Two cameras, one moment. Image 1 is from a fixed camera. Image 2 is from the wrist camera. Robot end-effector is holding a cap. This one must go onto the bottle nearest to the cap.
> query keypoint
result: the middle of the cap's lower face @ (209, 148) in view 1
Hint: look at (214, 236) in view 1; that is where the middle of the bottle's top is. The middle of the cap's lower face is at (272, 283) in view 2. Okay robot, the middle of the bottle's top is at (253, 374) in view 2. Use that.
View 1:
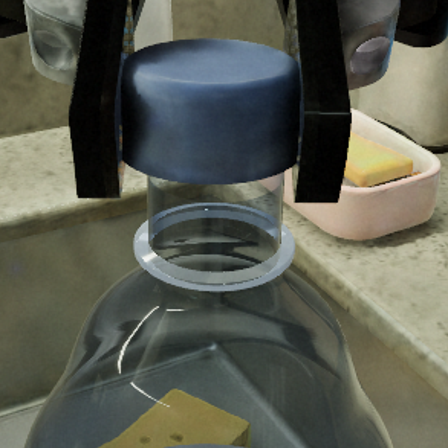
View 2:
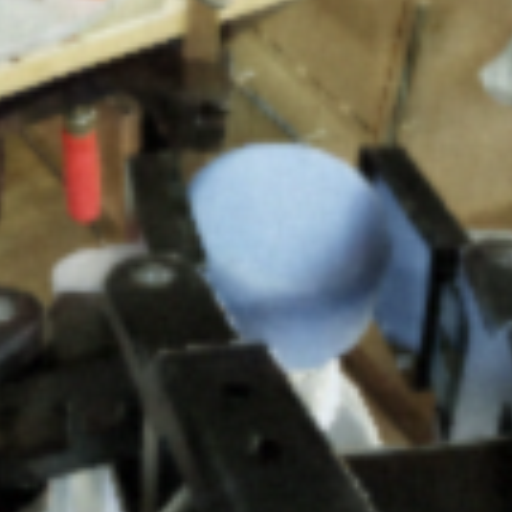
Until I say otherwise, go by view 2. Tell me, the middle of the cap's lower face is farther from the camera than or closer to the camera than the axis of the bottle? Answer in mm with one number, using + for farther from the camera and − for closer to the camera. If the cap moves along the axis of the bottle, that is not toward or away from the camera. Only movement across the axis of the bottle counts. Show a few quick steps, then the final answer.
View 2: leading end at (272, 283), bottle at (253, 374)
View 1: leading end at (209, 148), bottle at (214, 236)
Let g be the gap along the axis, d the offset away from view 2's camera, and s the offset to the right in view 2
s ≈ 0.3 mm
In view 2 it looks 14.0 mm out along the axis: 0.58 g + 0.81 d = 14.0
In view 1 it looks 15.1 mm out along the axis: 0.86 g - 0.48 d + 0.14 s = 15.1
Solving: g = 19.4 mm, d = 3.4 mm
Answer: 3.4

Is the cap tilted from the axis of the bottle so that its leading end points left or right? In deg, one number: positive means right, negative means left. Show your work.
Leading end at (272, 283)
10 mm back along its center line: (281, 242)
If it were straight, that would be at (280, 238)
The difference has a component of 1.5 px right
At about 6.88 px/mm, that's 1.5 / 6.88 = 0.2 mm
Its tail end leans asin(0.2 / 10) = 1° that way, so its leading end points left
Answer: -1

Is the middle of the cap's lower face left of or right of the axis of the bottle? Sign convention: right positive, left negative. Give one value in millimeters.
0.3

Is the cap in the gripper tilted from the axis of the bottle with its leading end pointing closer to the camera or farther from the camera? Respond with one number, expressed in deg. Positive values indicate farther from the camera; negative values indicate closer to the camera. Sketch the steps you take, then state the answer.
Leading end at (272, 283)
10 mm back along its center line: (281, 242)
If it were straight, that would be at (280, 238)
The difference has a component of 3.3 px closer to the camera
At about 5.11 px/mm, that's 3.3 / 5.11 = 0.6 mm
Its tail end leans asin(0.6 / 10) = 3° that way, so its leading end points farther from the camera
Answer: 3
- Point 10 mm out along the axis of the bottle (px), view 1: (215, 188)
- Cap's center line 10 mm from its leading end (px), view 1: (210, 93)
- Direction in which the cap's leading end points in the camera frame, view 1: [-0.02, 0.92, 0.39]
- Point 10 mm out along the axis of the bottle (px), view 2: (260, 337)
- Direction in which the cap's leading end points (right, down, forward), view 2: [0.06, 0.66, 0.75]
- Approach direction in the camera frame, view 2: [0.06, 0.71, 0.70]
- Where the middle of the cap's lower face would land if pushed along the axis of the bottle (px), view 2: (258, 358)
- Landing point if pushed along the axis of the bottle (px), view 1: (207, 245)

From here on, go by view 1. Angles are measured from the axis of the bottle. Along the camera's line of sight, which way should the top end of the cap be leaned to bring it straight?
Toward the camera

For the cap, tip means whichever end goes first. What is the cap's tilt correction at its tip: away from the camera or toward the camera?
The tip needs 4° away from the camera.
